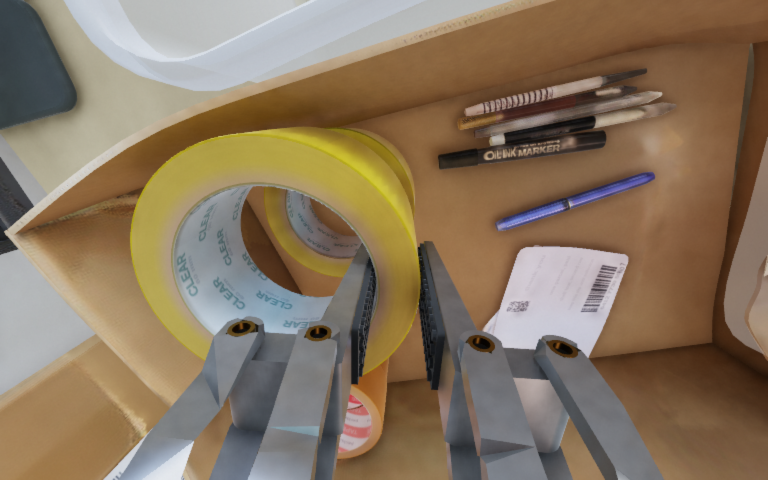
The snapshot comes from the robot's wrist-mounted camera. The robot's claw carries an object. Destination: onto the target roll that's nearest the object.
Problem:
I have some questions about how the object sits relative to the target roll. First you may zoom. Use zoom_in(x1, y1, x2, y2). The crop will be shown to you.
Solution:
zoom_in(150, 40, 470, 360)
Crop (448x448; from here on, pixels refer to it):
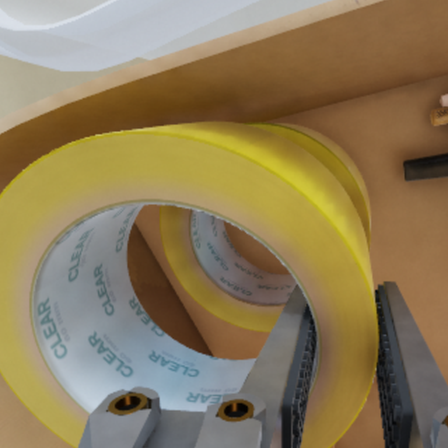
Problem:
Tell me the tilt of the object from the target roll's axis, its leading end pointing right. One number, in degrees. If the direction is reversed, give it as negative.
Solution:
-3
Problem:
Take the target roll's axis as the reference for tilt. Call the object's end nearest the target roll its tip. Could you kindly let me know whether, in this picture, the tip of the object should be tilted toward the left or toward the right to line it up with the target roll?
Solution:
The tip should be tilted toward the right.
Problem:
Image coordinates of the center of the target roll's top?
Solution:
[262, 237]
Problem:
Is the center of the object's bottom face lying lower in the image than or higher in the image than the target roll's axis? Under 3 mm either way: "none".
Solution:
none
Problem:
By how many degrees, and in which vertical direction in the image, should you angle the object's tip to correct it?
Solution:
3° down
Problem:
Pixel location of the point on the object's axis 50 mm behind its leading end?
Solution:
[189, 327]
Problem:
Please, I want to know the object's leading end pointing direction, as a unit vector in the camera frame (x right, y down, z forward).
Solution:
[0.05, -0.39, 0.92]
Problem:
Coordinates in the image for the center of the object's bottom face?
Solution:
[230, 269]
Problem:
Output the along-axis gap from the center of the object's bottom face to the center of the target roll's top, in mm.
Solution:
60 mm
